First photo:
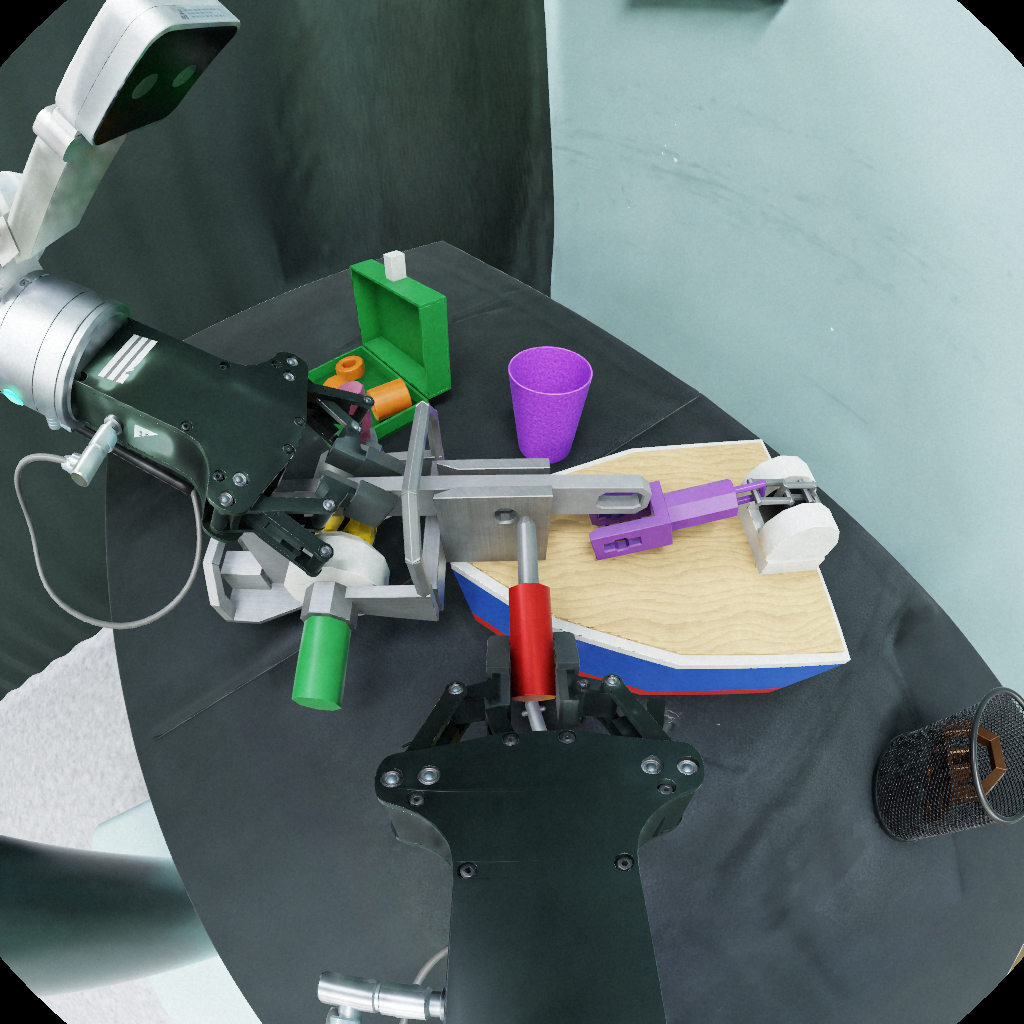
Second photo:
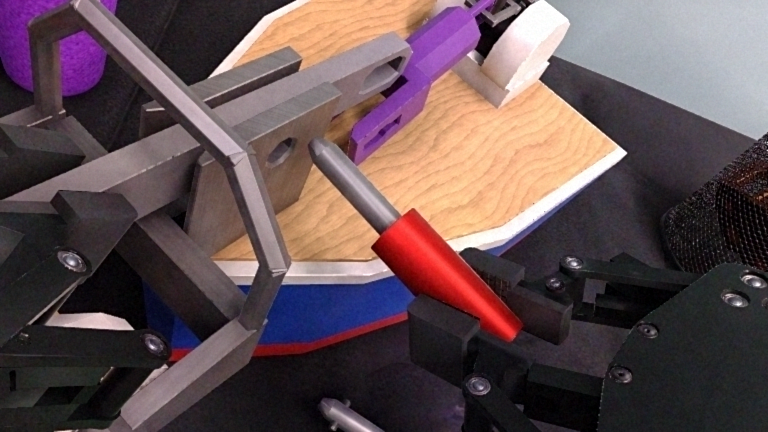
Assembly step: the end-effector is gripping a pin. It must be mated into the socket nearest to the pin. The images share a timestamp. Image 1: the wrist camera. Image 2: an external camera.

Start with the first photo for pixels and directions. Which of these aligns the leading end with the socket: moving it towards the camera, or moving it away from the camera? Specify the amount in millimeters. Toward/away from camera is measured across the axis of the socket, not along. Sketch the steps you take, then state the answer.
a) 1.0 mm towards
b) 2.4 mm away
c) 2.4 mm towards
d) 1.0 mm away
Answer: The first photo: leading end at (525, 517), socket at (505, 516)
The second photo: leading end at (312, 140), socket at (281, 152)
Let g be the gap along the axis, d the offset away from the first photo's camera, and s the offset to the right in the first photo
s ≈ 8.6 mm
In the first photo it looks 0.8 mm out along the axis: 0.8 g + 0.6 d - 0.02 s = 0.8
In the second photo it looks -8.3 mm across the axis (down is positive): 0.6 d - 0.8 s = -8.3
Solving: g = 3.0 mm, d = -2.4 mm
Final answer: b

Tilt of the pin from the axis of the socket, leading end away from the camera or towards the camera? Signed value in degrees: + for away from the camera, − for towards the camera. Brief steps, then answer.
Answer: If it were straight, the pin would be seen about 54° from end-on
It's seen about 59° from end-on
Its back end leans 59 - 54 = 5° away from the camera, so its leading end points towards the camera
Final answer: -5
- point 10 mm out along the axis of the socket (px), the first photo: (505, 535)
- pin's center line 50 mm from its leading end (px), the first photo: (530, 631)
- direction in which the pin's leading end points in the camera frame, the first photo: [-0.03, -0.85, 0.52]
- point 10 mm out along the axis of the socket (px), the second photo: (306, 176)
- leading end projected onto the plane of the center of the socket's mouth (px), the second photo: (305, 134)
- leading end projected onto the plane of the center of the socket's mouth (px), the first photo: (525, 512)

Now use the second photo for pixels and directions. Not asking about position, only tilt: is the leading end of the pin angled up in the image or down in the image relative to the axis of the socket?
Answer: up

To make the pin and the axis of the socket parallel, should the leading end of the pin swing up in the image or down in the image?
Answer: down
